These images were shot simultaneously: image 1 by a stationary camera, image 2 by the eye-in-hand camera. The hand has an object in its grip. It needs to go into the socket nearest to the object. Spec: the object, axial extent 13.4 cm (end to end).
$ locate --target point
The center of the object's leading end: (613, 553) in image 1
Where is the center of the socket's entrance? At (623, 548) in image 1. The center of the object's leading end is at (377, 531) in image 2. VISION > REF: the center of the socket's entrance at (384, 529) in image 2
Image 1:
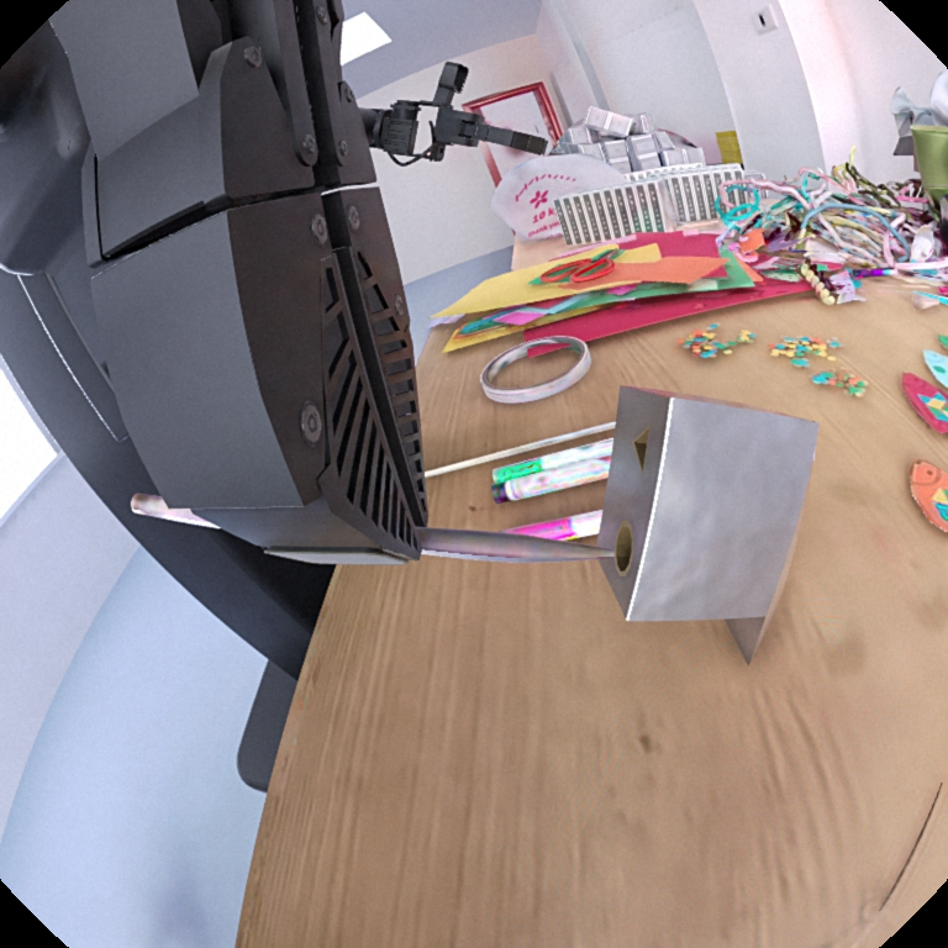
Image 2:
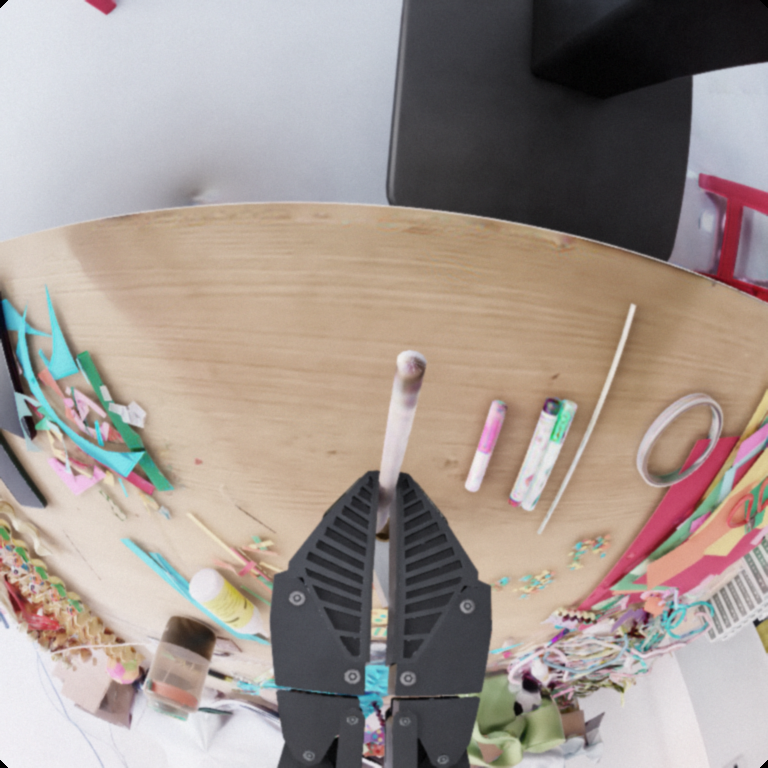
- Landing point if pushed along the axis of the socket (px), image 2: (376, 533)
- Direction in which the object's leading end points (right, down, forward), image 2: [-0.07, 0.60, 0.80]
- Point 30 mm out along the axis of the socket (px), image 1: (505, 541)
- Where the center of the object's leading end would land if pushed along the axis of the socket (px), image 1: (629, 554)
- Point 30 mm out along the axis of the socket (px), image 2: (389, 513)
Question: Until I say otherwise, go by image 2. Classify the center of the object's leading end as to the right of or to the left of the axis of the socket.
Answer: Left
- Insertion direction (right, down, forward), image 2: [-0.07, 0.60, 0.80]
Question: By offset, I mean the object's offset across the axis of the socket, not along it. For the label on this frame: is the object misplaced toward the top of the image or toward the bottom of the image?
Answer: Bottom
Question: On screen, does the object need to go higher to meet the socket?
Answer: Yes
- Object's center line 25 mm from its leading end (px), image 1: (509, 547)
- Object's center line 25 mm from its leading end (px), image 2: (380, 518)
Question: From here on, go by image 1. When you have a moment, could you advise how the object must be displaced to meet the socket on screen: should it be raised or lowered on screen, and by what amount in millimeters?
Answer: Raised, 1.4 mm
